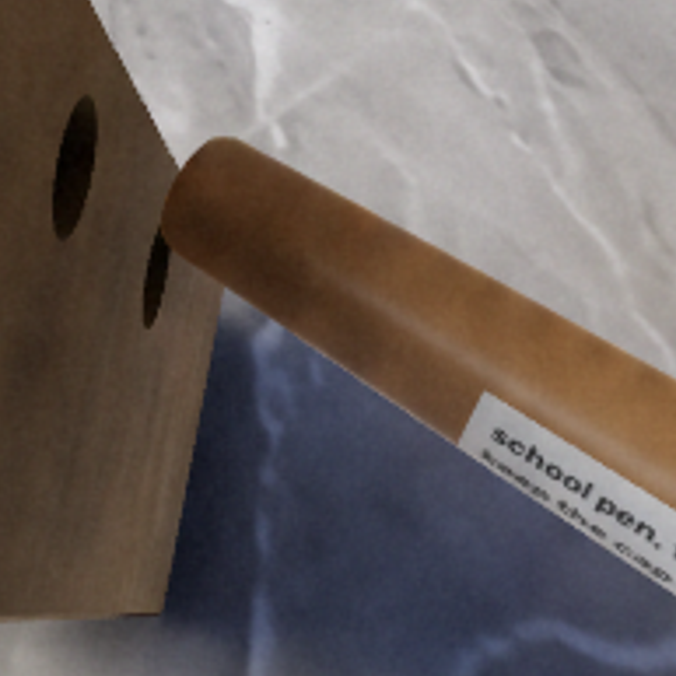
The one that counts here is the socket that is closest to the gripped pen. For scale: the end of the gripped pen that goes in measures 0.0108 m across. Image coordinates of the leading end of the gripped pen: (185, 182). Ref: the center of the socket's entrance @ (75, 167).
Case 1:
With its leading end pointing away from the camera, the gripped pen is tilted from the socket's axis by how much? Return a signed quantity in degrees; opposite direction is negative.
7

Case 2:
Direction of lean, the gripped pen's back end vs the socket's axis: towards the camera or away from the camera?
towards

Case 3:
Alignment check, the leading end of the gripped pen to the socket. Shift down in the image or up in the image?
down

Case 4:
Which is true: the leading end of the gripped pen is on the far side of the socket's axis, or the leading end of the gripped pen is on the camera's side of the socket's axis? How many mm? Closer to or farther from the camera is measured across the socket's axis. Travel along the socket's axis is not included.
camera's side, 0.6 mm

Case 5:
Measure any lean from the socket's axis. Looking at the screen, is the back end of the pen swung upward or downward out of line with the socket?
downward

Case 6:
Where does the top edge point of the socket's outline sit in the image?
(88, 94)

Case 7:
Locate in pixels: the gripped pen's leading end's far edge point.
(201, 187)

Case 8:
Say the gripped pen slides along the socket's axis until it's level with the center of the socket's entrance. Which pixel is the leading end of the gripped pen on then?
(75, 158)
